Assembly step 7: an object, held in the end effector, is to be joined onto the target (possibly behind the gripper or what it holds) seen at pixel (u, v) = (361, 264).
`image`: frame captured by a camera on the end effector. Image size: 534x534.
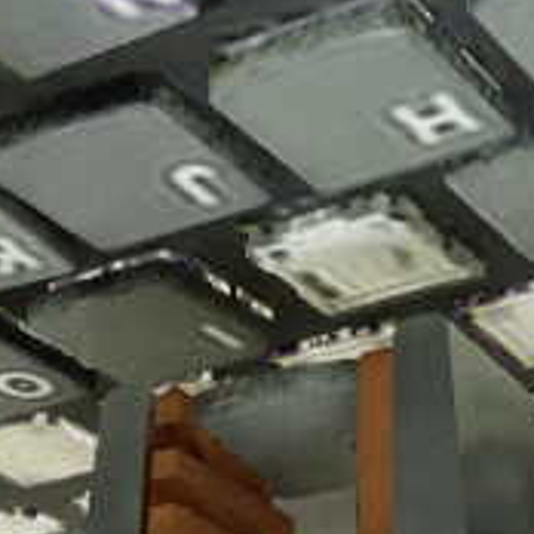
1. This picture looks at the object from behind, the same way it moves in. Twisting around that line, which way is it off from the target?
Clockwise.
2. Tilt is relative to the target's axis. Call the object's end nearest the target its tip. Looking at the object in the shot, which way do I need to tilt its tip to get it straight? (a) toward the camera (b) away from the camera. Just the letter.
a
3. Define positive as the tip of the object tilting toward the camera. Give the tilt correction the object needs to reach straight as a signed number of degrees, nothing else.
4
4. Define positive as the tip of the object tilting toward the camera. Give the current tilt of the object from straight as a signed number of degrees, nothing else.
-4
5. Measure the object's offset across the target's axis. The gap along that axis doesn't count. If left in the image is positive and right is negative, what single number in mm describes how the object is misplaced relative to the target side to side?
+2 mm
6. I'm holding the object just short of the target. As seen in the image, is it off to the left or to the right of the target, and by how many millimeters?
To the left, 2 mm
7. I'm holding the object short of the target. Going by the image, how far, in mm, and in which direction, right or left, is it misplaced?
2 mm, left
